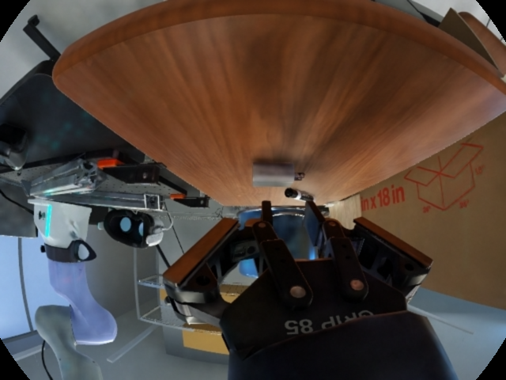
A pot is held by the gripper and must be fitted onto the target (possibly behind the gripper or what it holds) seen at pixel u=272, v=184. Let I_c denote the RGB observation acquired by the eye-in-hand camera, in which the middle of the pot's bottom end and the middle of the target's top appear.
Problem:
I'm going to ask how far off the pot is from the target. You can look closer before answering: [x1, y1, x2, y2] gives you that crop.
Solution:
[240, 130, 360, 250]
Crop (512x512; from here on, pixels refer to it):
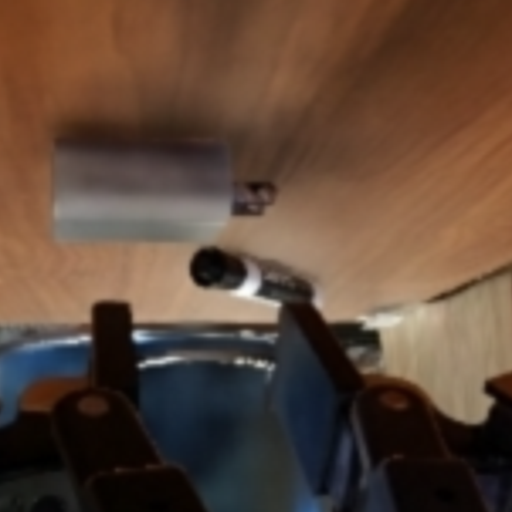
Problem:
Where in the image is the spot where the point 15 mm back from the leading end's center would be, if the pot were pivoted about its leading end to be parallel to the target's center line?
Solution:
(163, 413)
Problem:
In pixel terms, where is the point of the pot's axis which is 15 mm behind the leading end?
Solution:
(164, 412)
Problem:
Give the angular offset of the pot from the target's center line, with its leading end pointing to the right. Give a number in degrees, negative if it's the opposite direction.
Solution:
-1
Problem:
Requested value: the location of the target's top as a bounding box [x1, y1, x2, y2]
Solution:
[50, 219, 232, 245]
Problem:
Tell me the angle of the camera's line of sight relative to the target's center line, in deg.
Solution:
77°
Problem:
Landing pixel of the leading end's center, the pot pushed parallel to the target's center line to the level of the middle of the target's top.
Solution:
(161, 232)
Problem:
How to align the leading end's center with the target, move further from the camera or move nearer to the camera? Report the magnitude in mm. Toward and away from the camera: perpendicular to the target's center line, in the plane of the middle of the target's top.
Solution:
Can't tell exactly from this view: probably between 13.0 mm nearer and 5.0 mm further. I'd look again from closer, or from another side.
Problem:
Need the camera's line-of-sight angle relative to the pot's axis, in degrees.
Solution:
80°
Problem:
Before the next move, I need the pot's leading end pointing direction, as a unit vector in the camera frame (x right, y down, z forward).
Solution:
[0.00, -0.96, 0.28]
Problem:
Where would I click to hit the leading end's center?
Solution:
(163, 357)
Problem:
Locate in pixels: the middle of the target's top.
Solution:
(136, 233)
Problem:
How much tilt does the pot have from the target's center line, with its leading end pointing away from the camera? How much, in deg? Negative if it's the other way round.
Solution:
5
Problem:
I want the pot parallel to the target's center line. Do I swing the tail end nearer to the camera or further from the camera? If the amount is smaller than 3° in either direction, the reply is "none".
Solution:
further
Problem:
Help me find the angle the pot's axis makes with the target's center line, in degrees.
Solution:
5°
